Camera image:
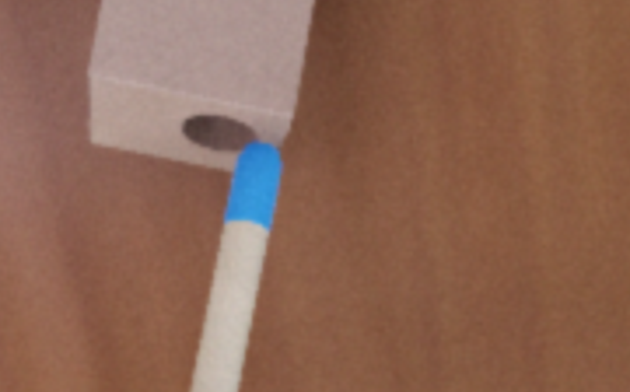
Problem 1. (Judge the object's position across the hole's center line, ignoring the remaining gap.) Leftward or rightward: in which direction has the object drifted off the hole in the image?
Rightward
